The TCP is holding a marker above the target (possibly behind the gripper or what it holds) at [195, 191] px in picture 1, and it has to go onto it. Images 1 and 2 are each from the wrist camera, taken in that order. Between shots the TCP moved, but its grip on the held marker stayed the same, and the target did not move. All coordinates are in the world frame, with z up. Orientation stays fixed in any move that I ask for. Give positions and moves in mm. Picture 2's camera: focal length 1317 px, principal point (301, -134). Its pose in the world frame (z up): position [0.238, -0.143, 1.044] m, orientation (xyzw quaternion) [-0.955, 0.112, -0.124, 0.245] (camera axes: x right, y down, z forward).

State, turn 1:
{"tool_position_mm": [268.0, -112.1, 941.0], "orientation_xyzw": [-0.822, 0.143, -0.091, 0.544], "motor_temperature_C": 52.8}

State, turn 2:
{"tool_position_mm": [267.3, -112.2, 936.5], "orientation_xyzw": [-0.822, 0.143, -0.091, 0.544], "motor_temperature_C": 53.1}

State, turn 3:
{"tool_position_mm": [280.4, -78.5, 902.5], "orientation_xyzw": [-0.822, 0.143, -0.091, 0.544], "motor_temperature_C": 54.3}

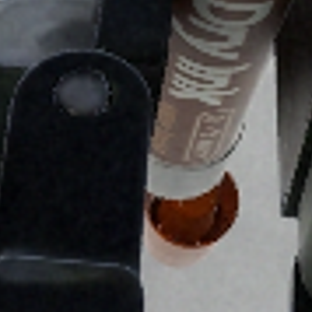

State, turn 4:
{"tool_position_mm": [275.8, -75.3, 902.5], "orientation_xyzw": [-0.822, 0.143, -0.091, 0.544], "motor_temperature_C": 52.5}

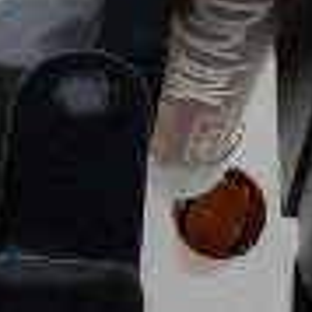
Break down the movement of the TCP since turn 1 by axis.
[7.8, 36.8, -38.5]
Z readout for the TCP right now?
902.5
